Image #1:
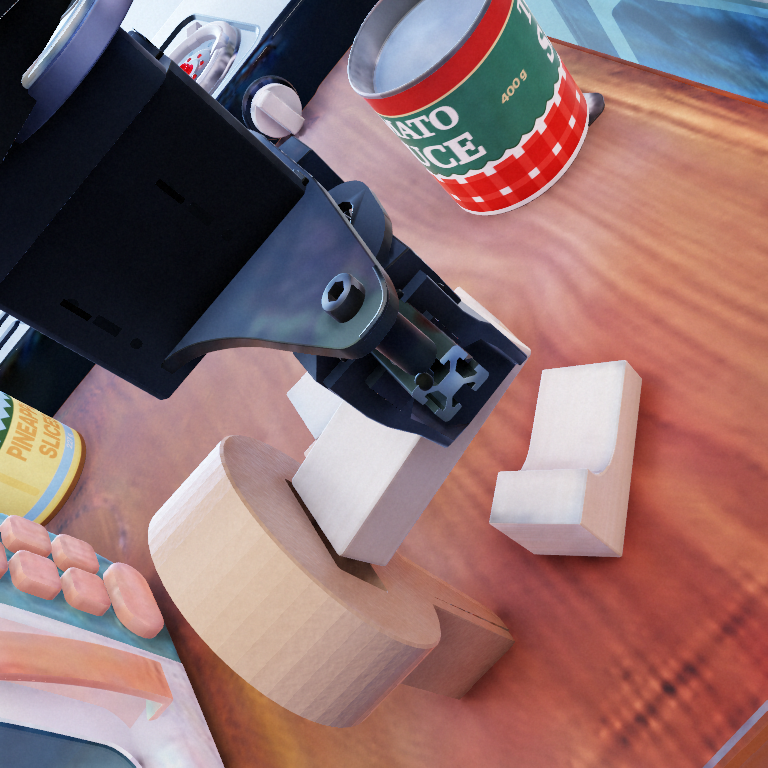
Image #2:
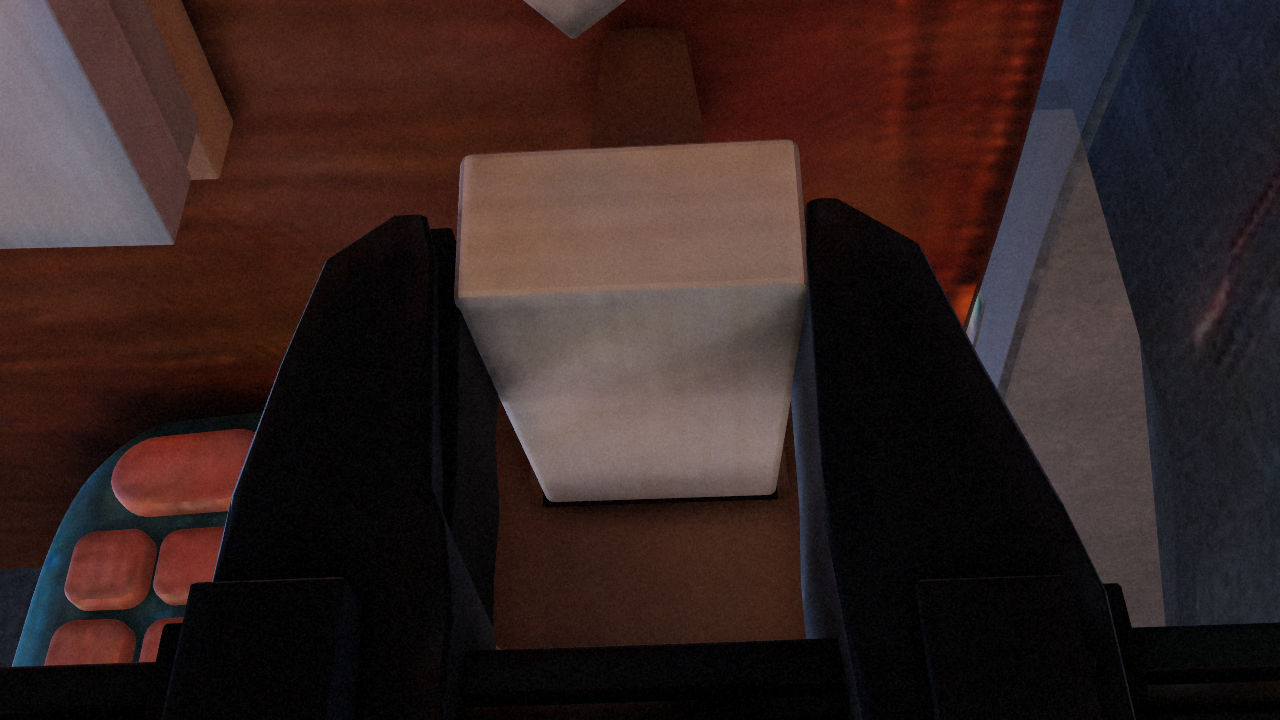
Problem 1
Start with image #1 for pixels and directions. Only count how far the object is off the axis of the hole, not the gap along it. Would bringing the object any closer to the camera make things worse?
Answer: Yes

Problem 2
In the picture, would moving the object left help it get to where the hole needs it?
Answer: No

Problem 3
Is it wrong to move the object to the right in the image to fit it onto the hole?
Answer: No

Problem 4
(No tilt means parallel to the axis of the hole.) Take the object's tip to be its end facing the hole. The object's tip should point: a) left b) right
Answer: a

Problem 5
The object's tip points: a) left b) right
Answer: b

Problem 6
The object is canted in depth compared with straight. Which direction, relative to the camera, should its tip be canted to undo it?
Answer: Toward the camera

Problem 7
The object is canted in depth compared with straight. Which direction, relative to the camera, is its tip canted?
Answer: Away from the camera
